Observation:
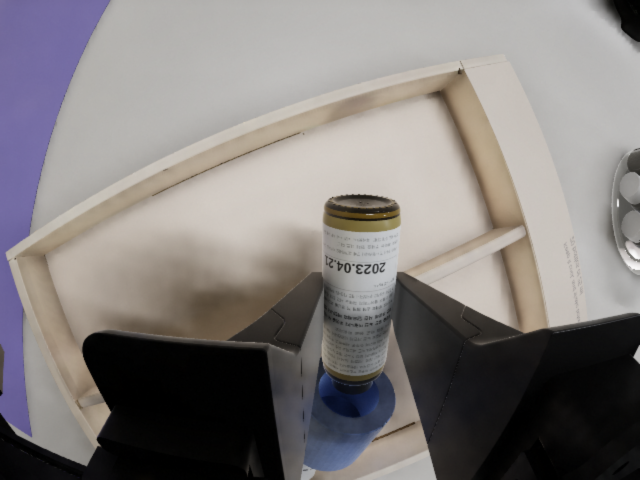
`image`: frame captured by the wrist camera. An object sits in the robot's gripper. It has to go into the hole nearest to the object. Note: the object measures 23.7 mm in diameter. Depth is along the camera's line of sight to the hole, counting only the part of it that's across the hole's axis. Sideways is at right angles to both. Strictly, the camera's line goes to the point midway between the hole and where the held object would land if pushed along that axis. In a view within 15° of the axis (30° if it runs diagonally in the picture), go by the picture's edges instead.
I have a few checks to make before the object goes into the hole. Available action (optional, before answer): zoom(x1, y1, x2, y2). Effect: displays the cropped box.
zoom(250, 150, 580, 480)
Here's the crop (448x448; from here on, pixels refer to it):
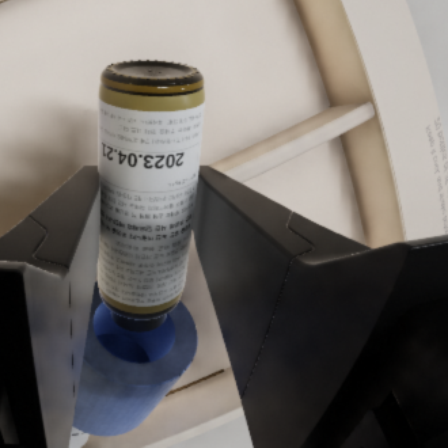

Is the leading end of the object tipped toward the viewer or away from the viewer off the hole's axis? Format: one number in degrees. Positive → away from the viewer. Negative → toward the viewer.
-6

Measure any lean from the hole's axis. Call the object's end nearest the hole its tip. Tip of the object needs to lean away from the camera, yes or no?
Yes

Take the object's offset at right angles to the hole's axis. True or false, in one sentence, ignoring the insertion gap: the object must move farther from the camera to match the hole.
False, it must not move farther from the camera.

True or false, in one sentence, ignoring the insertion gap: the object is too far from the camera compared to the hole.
True, it is too far from the camera.

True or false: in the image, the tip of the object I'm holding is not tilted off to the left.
True

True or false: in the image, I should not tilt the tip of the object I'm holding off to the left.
False

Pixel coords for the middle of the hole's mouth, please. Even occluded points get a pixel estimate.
(135, 326)

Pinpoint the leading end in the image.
(138, 312)

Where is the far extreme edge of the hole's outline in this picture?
(149, 298)

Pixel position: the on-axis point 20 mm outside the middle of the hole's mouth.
(155, 285)

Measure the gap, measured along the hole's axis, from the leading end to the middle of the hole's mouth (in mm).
4

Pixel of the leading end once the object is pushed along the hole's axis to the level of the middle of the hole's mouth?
(135, 319)

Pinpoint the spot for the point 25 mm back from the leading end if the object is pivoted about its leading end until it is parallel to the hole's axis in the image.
(165, 256)

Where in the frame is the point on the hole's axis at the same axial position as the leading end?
(138, 320)
